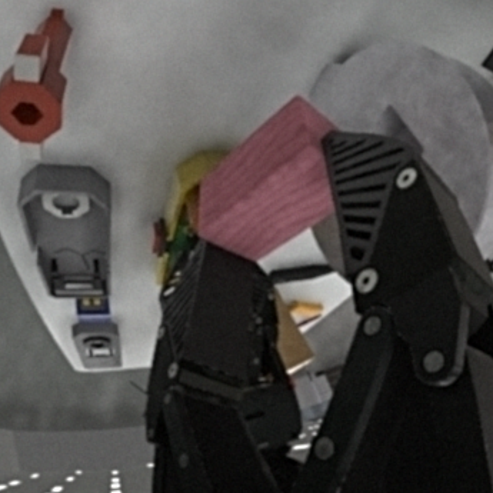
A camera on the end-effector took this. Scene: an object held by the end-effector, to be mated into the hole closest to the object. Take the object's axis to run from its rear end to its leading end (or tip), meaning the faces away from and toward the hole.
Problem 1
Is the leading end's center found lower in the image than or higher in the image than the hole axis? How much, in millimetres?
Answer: Lower, 16.0 mm

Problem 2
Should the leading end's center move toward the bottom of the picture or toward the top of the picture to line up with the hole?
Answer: Up

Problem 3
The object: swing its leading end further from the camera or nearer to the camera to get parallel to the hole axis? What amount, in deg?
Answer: Nearer, 8 deg

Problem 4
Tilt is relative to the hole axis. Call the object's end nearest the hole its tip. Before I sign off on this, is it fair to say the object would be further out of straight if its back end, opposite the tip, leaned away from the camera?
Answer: No

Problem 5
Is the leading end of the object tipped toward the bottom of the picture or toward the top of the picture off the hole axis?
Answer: Down

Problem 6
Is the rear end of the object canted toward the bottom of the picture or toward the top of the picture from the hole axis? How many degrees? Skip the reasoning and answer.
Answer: Up, 26 deg

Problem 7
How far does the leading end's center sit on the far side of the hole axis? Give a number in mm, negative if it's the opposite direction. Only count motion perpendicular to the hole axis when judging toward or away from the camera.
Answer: -6.2

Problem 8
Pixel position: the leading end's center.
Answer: [302, 200]

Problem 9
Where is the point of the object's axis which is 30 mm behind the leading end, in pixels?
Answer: [252, 170]

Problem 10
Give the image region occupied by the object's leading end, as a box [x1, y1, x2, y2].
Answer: [252, 134, 369, 264]

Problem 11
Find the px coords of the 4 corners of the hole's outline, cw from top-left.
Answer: [389, 102], [425, 150], [355, 229], [331, 182]

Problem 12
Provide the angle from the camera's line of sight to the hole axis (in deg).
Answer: 45 deg

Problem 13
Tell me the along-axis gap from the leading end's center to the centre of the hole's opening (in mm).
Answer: 50.4 mm

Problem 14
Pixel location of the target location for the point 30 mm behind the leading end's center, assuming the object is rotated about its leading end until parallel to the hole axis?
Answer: [240, 201]

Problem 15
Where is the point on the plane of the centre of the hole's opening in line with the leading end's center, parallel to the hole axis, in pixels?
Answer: [380, 198]

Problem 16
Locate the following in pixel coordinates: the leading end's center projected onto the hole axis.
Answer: [295, 165]
